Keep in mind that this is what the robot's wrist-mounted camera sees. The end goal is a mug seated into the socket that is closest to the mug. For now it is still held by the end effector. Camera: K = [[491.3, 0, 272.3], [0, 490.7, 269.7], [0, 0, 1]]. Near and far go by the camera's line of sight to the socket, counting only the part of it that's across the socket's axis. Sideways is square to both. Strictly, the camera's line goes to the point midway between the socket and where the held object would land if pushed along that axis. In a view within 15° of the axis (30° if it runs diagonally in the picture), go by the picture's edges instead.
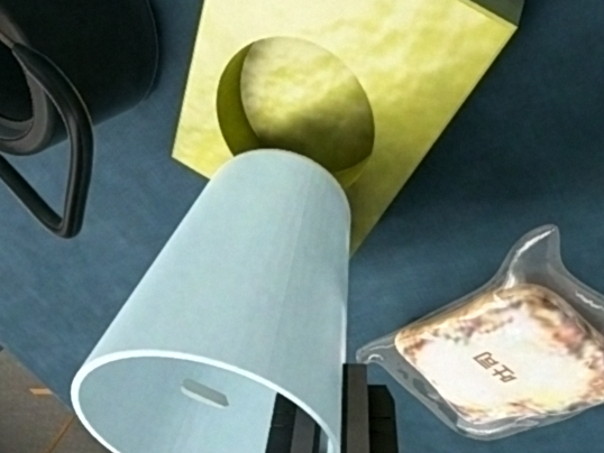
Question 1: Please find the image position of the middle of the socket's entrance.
[290, 126]
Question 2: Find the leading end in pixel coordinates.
[276, 214]
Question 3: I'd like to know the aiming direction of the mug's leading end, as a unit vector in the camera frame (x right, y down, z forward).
[0.20, -0.67, 0.71]
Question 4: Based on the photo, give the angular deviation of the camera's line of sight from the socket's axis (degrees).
35
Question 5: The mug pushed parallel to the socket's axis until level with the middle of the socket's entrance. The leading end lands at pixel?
[287, 199]
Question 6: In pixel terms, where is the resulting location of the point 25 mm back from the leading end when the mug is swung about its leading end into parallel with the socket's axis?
[251, 249]
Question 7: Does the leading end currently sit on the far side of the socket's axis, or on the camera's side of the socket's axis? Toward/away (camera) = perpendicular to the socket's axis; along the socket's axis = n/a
Far side
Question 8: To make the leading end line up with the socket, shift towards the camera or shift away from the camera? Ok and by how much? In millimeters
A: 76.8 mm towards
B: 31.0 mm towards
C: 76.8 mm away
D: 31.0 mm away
B
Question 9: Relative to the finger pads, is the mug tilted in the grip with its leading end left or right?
Right
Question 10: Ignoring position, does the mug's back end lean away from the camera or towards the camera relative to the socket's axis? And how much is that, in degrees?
7 degrees towards
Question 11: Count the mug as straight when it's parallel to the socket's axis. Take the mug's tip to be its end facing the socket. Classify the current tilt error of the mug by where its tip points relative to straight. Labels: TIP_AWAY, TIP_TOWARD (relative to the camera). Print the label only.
TIP_AWAY
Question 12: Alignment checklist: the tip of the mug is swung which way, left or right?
left
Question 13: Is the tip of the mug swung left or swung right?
It's swung left.
